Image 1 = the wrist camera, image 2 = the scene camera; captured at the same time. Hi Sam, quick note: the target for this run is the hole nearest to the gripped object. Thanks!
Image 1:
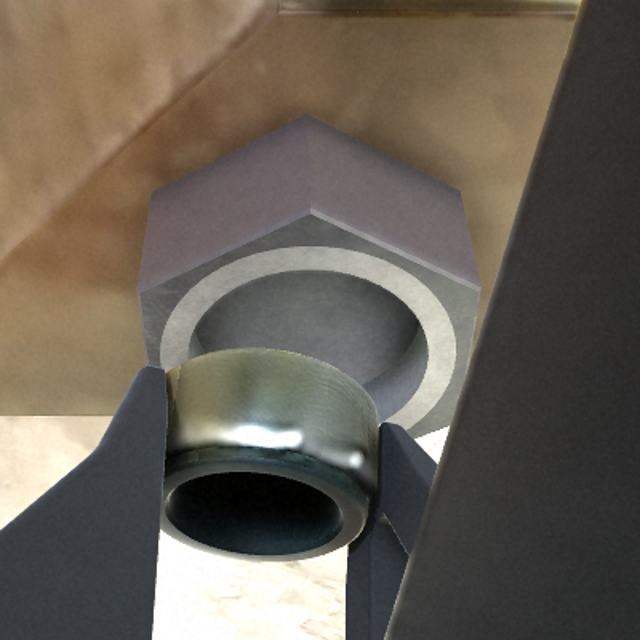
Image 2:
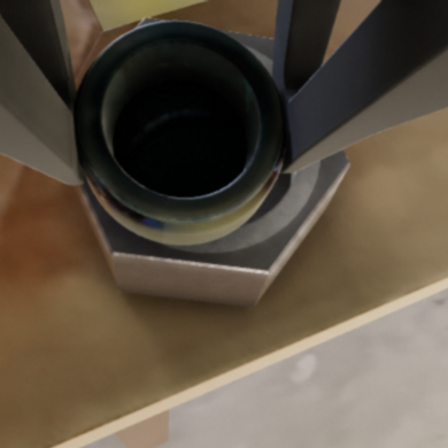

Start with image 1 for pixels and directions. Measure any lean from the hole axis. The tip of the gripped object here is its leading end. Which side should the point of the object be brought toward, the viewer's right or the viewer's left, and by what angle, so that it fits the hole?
The viewer's left, 4.3°

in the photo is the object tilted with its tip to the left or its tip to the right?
right

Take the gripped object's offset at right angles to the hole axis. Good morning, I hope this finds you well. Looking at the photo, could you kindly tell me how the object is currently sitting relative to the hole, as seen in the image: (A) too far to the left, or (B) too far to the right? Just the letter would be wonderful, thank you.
A

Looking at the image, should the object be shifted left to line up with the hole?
No

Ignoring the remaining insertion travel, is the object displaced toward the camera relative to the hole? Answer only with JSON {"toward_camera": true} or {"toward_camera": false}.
{"toward_camera": false}

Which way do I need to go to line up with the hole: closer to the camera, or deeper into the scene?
Closer to the camera.

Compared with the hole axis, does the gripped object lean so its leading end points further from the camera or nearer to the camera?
nearer

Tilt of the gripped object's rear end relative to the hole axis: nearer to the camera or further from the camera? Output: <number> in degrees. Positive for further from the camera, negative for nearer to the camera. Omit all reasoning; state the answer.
10.2
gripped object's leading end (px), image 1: (263, 411)
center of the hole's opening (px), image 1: (307, 362)
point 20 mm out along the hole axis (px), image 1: (310, 460)
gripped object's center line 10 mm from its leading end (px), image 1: (258, 468)
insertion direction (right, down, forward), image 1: [0.00, -0.67, 0.74]
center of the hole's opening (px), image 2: (205, 140)
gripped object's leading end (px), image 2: (180, 150)
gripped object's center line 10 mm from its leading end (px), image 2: (181, 134)
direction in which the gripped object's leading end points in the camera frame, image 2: [-0.17, 0.03, 0.98]
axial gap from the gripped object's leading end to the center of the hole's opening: 7.2 mm
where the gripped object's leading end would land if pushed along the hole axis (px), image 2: (180, 167)
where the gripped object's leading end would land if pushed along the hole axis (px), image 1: (264, 378)
